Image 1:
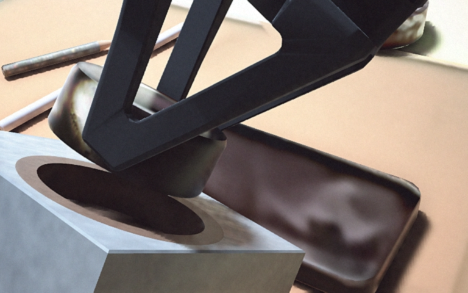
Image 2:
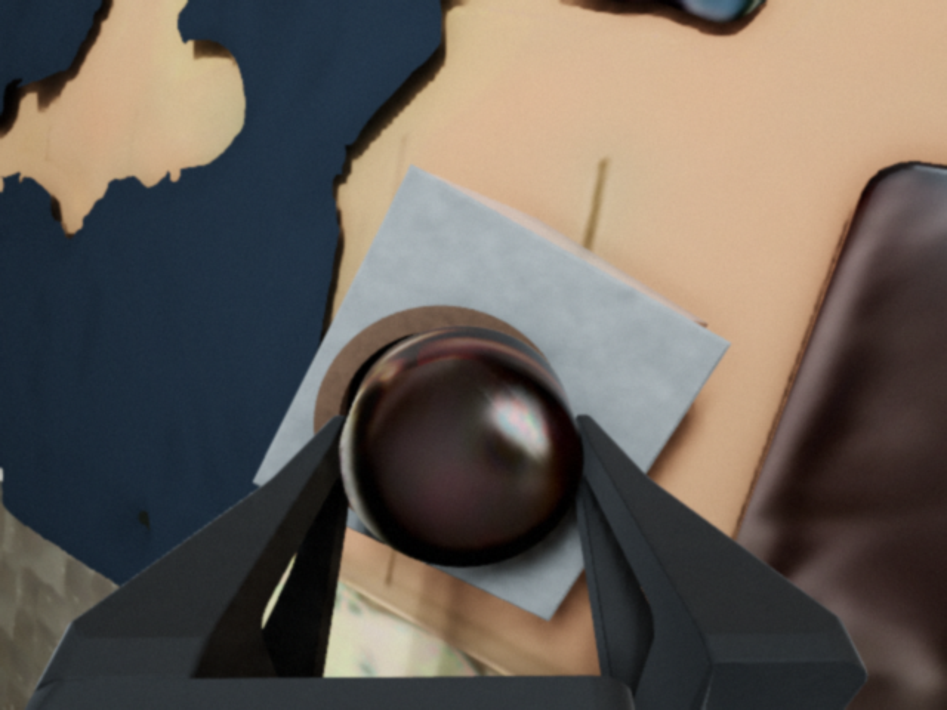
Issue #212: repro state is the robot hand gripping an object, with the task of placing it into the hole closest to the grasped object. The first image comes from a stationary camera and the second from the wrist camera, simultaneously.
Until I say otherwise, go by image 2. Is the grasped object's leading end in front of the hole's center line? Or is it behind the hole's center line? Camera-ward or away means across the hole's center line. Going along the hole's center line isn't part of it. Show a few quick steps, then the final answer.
Image 2: leading end at (462, 427), hole at (441, 431)
Image 1: leading end at (125, 155), hole at (122, 197)
Let g be the gap along the axis, d the offset away from image 2's camera, and s the offset to the right in image 2
s ≈ 5.2 mm
In image 2 it looks -1.4 mm out along the axis: 0.36 g + 0.93 d - 0.04 s = -1.4
In image 1 it looks 12.6 mm out along the axis: 0.97 g - 0.08 d + 0.23 s = 12.6
Solving: g = 11.3 mm, d = -5.7 mm
Answer: in front
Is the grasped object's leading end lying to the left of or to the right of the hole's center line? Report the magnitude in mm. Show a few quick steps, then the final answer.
Leading end at (462, 427), hole at (441, 431)
Gap along the axis ≈ 11.3 mm
Pushed straight in, it lands at (462, 411)
Its miss has a component of 19.8 px to the right
Scale that way ≈ 3.78 px/mm
Offset = 19.8 / 3.78 = 5.2 mm
Answer: right, 5.2 mm
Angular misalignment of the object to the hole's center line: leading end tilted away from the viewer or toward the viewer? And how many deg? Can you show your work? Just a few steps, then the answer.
If it were straight, the object would be seen about 21° from end-on
It's seen about 28° from end-on
Its back end leans 28 - 21 = 7° away from the viewer, so its leading end points toward the viewer
Answer: toward, 7 degrees
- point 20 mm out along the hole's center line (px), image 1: (144, 137)
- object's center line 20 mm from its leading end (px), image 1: (153, 100)
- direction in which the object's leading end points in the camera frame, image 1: [-0.47, 0.87, 0.15]
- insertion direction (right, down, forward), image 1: [-0.36, 0.92, 0.13]
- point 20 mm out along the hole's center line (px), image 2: (438, 462)
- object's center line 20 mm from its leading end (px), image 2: (461, 470)
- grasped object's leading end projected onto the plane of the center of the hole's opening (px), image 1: (113, 188)
